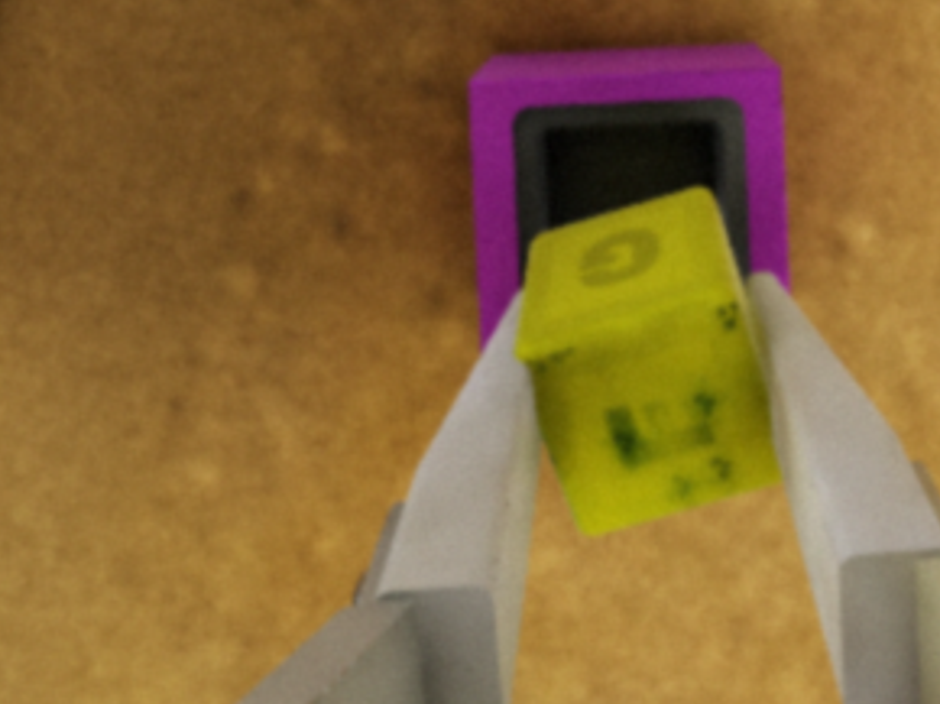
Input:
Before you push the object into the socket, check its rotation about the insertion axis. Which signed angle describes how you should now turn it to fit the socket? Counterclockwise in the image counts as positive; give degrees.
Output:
-15°
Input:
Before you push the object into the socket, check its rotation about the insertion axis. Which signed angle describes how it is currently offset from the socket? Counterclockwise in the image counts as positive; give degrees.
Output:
+15°
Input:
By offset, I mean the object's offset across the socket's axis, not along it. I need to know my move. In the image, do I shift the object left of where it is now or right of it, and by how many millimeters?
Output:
Left of it, 2.0 mm
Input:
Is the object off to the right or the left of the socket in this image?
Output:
The right
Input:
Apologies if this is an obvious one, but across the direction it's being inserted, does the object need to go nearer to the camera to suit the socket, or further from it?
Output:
nearer
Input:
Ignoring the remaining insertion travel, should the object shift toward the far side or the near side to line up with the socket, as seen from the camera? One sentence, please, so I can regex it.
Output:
It should shift toward the near side.
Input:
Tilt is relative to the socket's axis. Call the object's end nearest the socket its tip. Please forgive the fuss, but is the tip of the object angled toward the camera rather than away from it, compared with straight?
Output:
Yes
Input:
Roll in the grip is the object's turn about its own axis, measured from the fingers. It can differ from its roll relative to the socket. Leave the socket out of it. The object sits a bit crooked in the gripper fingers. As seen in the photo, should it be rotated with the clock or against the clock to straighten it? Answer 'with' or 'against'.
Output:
with
